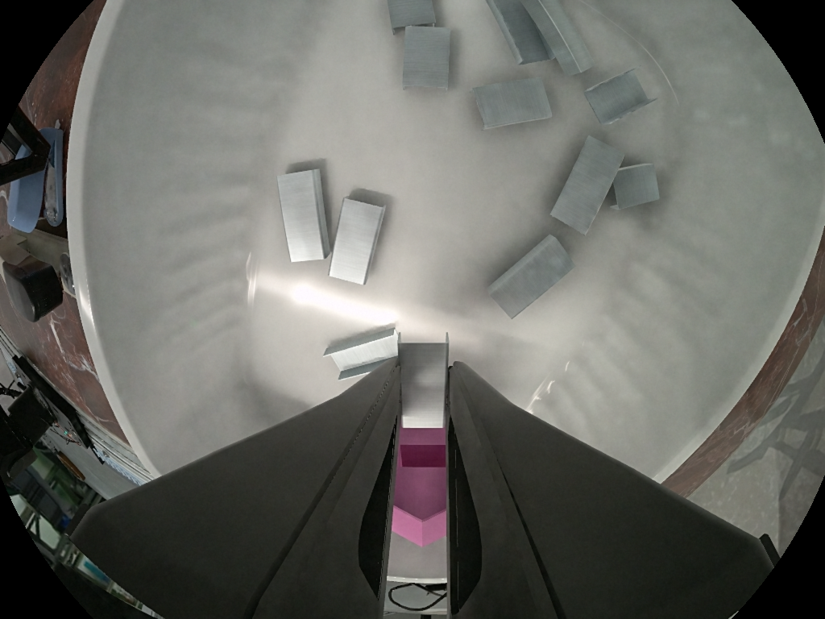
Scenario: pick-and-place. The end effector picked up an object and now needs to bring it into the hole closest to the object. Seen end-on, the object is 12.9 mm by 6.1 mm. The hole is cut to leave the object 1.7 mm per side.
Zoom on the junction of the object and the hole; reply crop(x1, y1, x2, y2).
crop(330, 280, 540, 490)
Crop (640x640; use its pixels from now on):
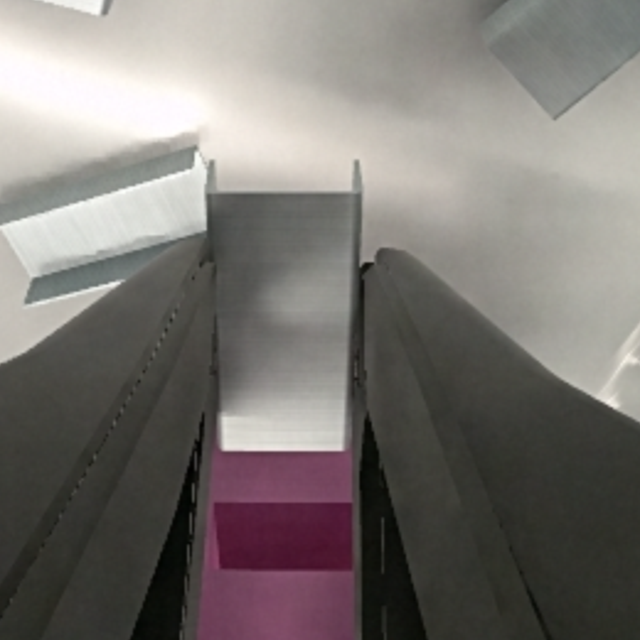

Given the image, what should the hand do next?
Swing the object's back end 4.8° to the near side, pivoting on its leading end. Move the object 2.2 mm to the near side. Then slide it straight in.

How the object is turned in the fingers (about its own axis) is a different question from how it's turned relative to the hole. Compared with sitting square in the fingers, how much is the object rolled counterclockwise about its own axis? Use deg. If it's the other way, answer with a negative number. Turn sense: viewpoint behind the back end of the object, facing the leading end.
0.5

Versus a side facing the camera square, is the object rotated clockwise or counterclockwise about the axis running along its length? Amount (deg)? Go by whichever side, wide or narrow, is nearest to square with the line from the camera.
Clockwise, 0.5°

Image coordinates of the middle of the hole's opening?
[285, 535]

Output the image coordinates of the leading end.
[284, 430]

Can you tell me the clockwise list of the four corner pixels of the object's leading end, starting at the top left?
[221, 409], [348, 410], [350, 450], [217, 450]

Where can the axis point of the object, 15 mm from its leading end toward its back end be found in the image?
[284, 310]

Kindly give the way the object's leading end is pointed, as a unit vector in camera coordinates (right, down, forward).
[0.02, 0.93, 0.38]

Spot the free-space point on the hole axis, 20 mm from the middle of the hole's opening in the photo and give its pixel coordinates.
[284, 415]

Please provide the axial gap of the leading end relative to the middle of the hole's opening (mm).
15.4 mm

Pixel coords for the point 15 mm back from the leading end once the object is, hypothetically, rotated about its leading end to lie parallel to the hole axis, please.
[283, 319]

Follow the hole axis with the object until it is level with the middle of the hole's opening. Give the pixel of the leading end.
[285, 520]
